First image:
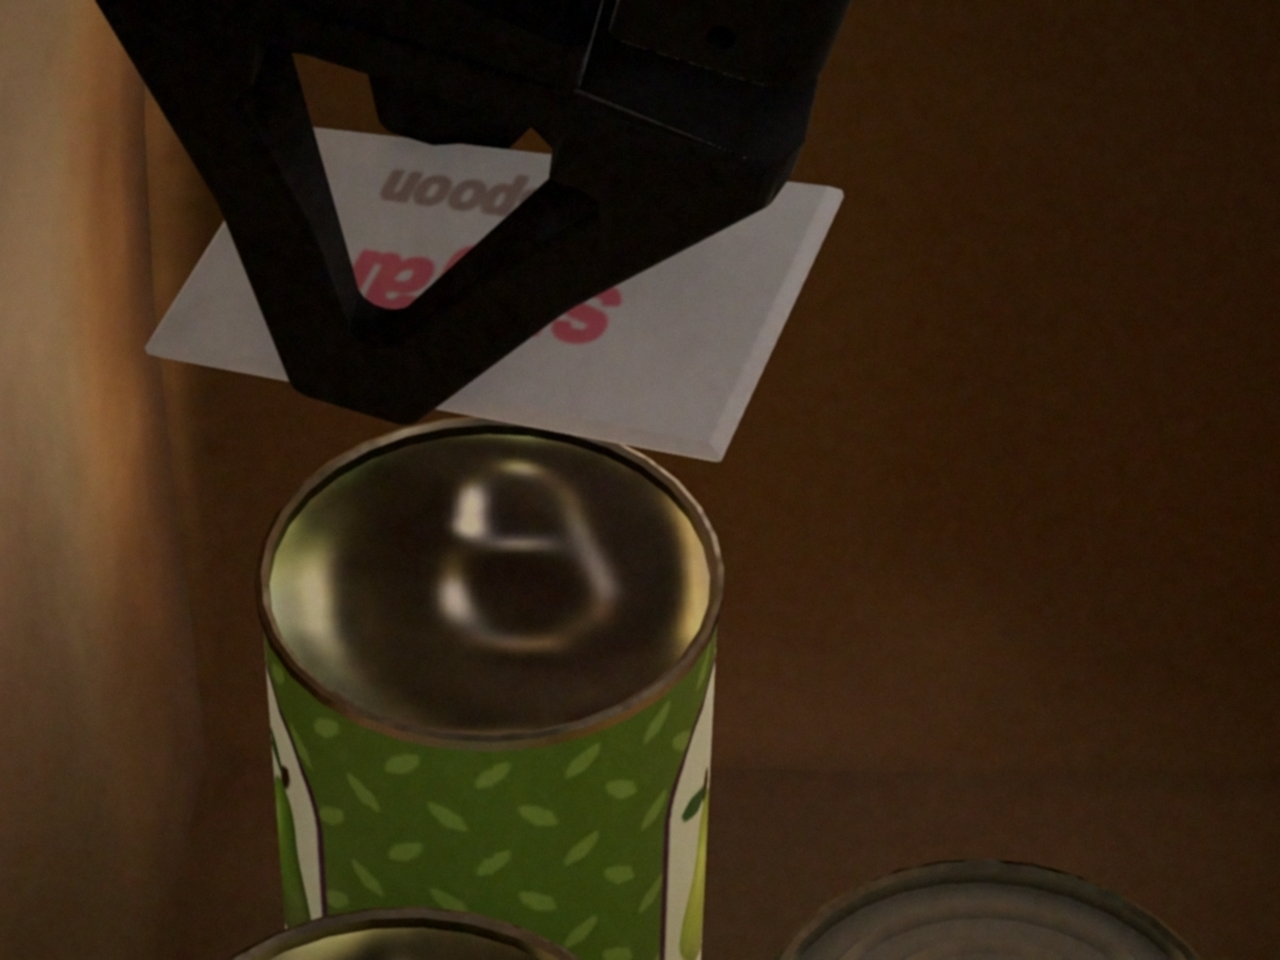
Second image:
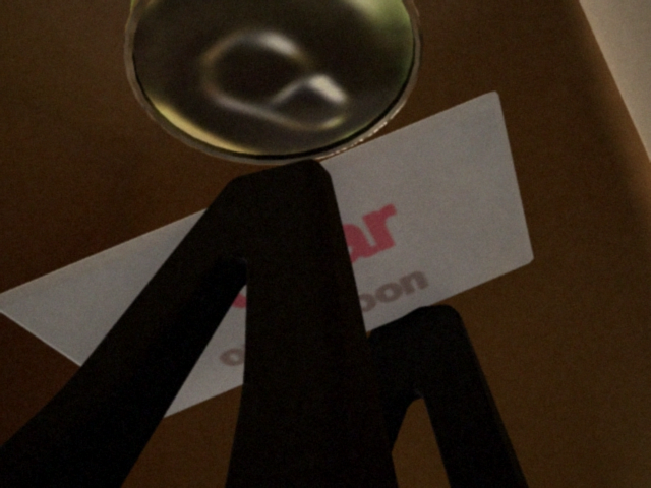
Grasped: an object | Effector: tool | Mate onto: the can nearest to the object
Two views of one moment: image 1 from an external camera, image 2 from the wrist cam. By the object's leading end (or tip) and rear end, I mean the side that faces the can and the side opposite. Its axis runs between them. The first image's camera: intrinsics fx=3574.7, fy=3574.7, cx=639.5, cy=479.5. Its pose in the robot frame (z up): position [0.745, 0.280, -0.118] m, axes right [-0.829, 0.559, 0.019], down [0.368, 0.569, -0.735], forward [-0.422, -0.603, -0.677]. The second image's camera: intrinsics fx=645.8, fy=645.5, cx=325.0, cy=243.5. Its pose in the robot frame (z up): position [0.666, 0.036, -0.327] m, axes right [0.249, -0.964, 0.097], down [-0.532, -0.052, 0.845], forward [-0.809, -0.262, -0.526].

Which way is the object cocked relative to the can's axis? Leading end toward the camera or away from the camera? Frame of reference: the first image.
away
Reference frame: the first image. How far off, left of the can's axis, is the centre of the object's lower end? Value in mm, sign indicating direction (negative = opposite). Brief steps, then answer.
Leading end at (490, 291), can at (489, 569)
Gap along the axis ≈ 43.8 mm
Pushed straight on, it lands at (494, 568)
Its miss has a component of 4.2 px right
Scale that way ≈ 8.22 px/mm
Offset = 4.2 / 8.22 = 0.5 mm
Answer: -0.5
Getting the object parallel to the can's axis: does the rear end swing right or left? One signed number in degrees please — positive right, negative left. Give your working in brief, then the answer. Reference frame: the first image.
Leading end at (490, 291)
10 mm back along its center line: (467, 227)
If it were straight, that would be at (489, 222)
The difference has a component of 22.6 px left
At about 8.97 px/mm, that's 22.6 / 8.97 = 2.5 mm
Its rear end leans asin(2.5 / 10) = 14° that way, so its leading end points right
Answer: 14
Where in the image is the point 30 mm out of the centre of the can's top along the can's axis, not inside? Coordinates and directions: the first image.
(487, 383)
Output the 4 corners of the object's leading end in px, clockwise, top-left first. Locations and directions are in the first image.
(289, 138), (860, 205), (722, 464), (130, 373)
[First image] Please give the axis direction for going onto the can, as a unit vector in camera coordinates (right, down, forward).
[-0.02, 0.74, 0.68]
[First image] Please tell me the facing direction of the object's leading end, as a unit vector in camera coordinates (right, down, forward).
[0.23, 0.68, 0.69]
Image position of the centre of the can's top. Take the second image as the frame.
(277, 72)
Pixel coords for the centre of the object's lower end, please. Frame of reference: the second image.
(291, 269)
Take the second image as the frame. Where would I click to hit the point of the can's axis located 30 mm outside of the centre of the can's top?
(287, 197)
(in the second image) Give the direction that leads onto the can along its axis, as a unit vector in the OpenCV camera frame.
[-0.10, -0.85, 0.53]
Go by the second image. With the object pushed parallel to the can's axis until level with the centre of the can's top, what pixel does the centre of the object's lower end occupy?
(276, 74)
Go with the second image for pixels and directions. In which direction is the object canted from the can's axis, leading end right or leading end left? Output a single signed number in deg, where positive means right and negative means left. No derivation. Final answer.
-9
